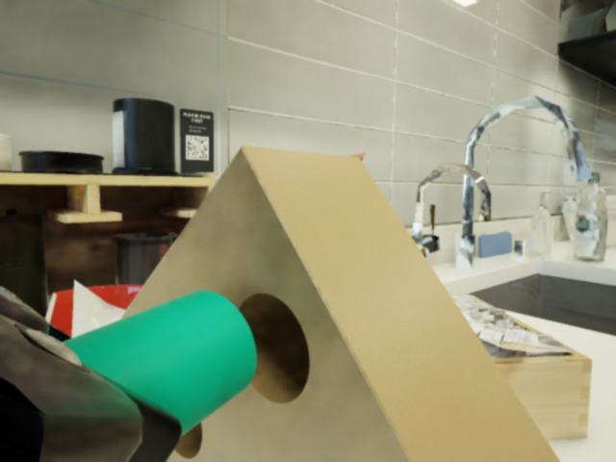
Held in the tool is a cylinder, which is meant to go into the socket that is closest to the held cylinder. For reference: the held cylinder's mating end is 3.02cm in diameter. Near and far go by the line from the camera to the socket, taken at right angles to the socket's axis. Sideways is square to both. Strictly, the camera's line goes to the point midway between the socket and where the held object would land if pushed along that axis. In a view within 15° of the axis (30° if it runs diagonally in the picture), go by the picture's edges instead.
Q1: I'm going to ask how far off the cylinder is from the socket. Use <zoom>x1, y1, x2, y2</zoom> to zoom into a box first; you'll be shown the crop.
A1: <zoom>0, 142, 320, 462</zoom>
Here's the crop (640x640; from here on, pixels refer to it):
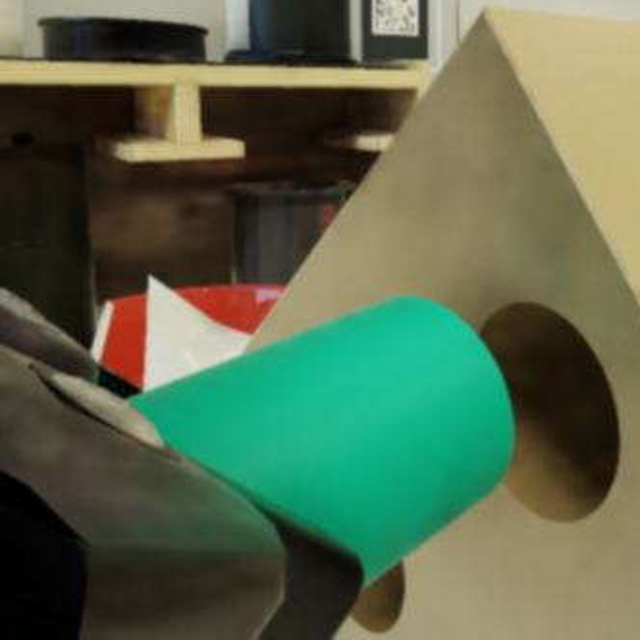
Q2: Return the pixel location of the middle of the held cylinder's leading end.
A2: [429, 399]
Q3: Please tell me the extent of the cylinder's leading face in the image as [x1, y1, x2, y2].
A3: [353, 294, 516, 502]
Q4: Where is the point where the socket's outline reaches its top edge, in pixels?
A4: [504, 305]
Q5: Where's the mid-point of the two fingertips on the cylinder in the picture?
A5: [162, 561]
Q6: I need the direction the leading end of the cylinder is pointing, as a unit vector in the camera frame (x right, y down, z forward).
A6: [0.52, -0.18, 0.84]
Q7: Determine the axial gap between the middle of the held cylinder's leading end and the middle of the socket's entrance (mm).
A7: 13.6
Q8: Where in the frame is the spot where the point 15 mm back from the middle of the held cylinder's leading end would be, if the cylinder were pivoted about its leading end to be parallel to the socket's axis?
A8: [326, 433]
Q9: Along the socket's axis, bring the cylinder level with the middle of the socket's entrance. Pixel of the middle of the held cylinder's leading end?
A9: [506, 374]
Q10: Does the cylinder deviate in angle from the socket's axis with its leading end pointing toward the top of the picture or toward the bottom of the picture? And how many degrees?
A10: 10° up
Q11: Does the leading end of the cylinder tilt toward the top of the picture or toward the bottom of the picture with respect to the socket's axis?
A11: up
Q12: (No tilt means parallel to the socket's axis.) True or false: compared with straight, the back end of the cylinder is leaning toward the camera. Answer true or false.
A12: true
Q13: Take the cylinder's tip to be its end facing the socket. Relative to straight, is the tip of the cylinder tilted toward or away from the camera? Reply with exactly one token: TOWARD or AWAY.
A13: AWAY
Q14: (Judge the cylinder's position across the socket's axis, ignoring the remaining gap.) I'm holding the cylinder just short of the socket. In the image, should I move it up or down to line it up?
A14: down
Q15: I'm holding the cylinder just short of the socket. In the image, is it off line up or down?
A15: up
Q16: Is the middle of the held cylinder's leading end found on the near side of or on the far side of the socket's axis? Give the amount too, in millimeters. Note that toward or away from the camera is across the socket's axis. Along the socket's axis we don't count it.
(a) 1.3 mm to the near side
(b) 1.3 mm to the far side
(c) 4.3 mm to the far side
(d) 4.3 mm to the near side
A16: c
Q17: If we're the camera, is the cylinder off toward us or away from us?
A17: away from us
